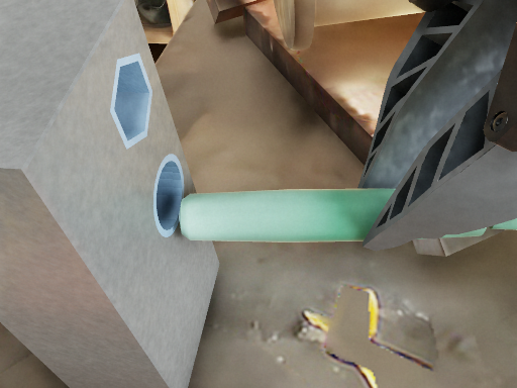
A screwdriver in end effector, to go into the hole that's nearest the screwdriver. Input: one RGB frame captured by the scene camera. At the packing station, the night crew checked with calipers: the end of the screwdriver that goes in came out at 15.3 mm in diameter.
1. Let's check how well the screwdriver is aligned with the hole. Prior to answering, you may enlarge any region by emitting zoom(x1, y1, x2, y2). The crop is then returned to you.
zoom(140, 120, 370, 350)
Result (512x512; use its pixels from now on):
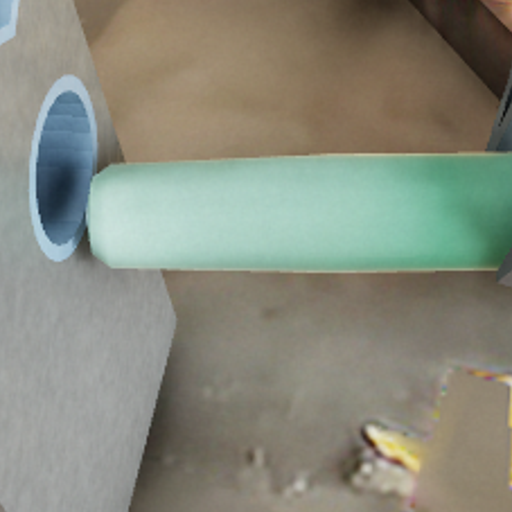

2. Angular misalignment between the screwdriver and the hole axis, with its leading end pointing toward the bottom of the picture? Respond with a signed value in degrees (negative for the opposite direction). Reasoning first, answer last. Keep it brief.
Leading end at (85, 216)
50 mm back along its center line: (454, 215)
If it were straight, that would be at (461, 244)
The difference has a component of 27.8 px toward the top of the picture
At about 7.63 px/mm, that's 27.8 / 7.63 = 3.6 mm
Its back end leans asin(3.6 / 50) = 4° that way, so its leading end points toward the bottom of the picture
Answer: 4

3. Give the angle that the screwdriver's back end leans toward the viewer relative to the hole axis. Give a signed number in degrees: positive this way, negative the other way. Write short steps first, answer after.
If it were straight, the screwdriver would be seen about 70° from end-on
It's seen about 84° from end-on
Its back end leans 84 - 70 = 14° away from the viewer, so its leading end points toward the viewer
Answer: -14

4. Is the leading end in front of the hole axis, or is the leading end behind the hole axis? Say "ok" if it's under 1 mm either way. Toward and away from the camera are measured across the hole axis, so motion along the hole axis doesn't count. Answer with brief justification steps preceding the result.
Leading end at (85, 216), hole at (65, 168)
Gap along the axis ≈ 0.9 mm
Pushed straight in, it lands at (79, 215)
Its miss has a component of 17.1 px away from the viewer
Scale that way ≈ 2.68 px/mm
Offset = 17.1 / 2.68 = 6.4 mm
Answer: behind

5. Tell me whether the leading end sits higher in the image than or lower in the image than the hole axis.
lower

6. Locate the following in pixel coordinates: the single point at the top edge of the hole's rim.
(71, 90)

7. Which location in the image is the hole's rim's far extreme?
(92, 171)

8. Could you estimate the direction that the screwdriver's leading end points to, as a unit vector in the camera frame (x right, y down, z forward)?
[-1.00, 0.00, -0.04]
